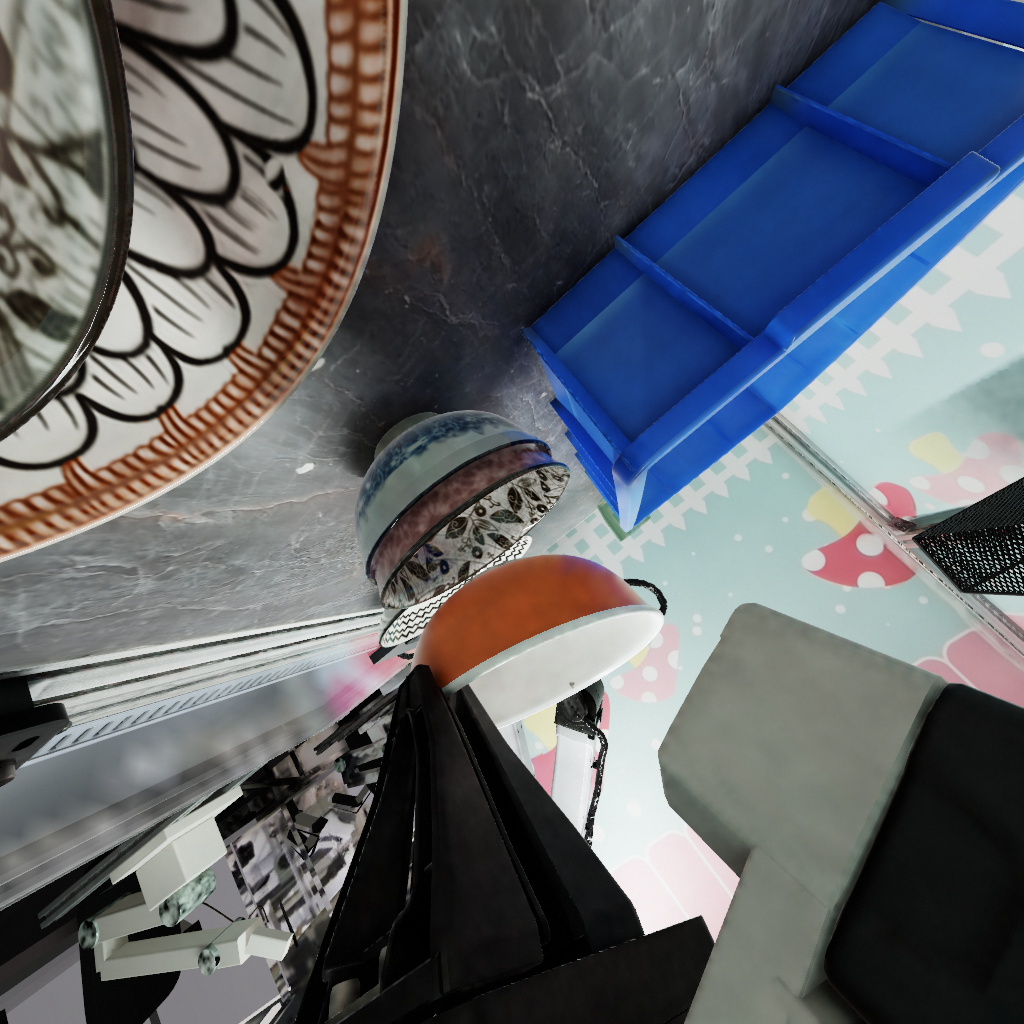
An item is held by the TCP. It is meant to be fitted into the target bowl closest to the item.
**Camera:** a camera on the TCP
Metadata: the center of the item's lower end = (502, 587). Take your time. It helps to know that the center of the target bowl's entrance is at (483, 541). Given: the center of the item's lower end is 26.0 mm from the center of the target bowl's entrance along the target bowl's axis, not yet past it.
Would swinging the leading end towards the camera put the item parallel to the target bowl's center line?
Yes

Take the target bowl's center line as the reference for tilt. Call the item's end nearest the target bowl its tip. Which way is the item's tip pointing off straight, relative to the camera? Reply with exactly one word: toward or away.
away

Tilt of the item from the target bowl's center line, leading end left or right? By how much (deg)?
11° right
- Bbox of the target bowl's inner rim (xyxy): [386, 467, 567, 606]
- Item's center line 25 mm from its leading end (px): (522, 632)
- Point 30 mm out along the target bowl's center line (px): (517, 587)
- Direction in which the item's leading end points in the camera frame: [-0.38, -0.73, 0.57]
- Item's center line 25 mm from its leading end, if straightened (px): (533, 629)
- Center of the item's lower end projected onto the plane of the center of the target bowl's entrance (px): (473, 547)
